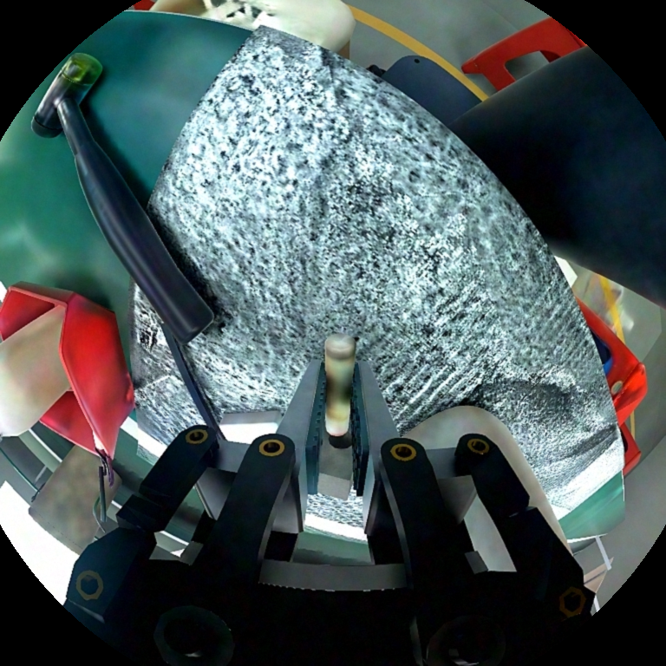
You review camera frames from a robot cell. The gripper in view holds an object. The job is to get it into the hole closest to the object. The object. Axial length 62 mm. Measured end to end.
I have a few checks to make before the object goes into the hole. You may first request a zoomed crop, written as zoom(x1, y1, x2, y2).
zoom(270, 340, 410, 480)
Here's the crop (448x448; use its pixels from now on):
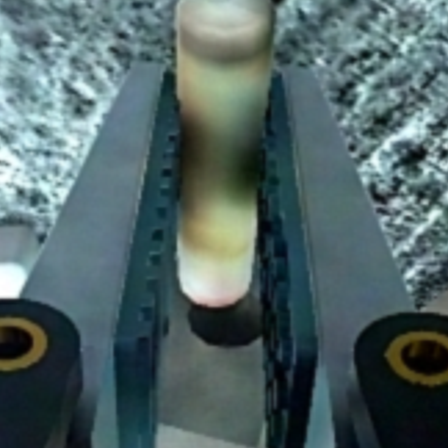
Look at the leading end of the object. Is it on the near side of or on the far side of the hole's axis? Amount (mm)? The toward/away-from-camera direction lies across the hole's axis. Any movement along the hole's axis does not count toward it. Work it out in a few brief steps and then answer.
Leading end at (214, 280), hole at (228, 317)
Gap along the axis ≈ 1.9 mm
Pushed straight in, it lands at (214, 288)
Its miss has a component of 28.4 px to the far side
Scale that way ≈ 4.21 px/mm
Offset = 28.4 / 4.21 = 6.7 mm
So: far side, 6.7 mm
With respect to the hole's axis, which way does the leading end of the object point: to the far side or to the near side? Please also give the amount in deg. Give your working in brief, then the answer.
If it were straight, the object would be seen about 42° from end-on
It's seen about 34° from end-on
Its tail end leans 42 - 34 = 8° to the near side, so its leading end points to the far side
So: far side, 8 deg
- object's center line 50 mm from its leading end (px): (223, 72)
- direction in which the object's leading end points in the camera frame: [-0.01, 0.81, 0.58]
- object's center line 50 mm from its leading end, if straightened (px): (225, 40)
